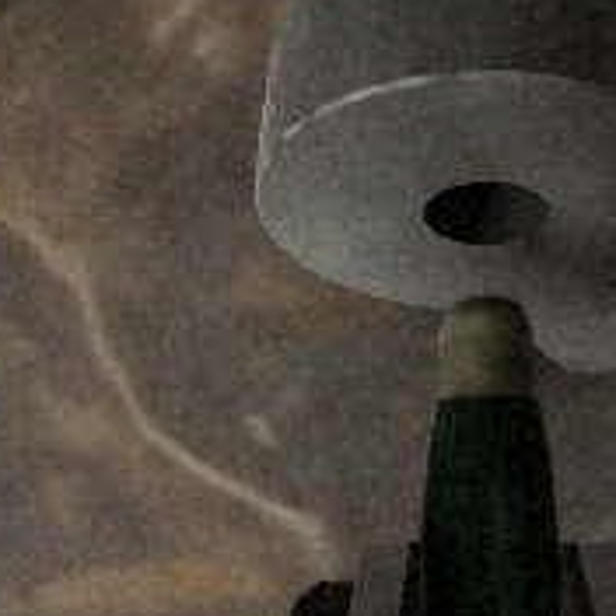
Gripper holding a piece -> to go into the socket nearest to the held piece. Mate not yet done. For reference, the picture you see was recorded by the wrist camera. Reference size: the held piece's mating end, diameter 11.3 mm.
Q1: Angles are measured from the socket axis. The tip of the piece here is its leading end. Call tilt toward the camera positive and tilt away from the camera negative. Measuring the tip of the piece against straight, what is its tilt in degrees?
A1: +15°
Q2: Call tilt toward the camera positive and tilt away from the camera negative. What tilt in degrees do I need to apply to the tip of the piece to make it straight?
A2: -15°
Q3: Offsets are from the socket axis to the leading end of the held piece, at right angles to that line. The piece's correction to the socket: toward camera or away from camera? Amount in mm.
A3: Toward camera, 1.9 mm.
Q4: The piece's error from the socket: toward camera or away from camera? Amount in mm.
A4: Away from camera, 1.9 mm.
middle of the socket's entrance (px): (487, 215)
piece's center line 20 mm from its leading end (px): (488, 463)
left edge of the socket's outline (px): (422, 215)
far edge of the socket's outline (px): (487, 245)
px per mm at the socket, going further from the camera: 4.0
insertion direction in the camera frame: [-0.02, -0.86, 0.51]
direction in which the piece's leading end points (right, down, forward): [-0.02, -0.96, 0.28]
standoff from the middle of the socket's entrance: 10.4 mm
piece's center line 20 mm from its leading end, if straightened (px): (487, 456)
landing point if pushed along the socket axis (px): (485, 222)
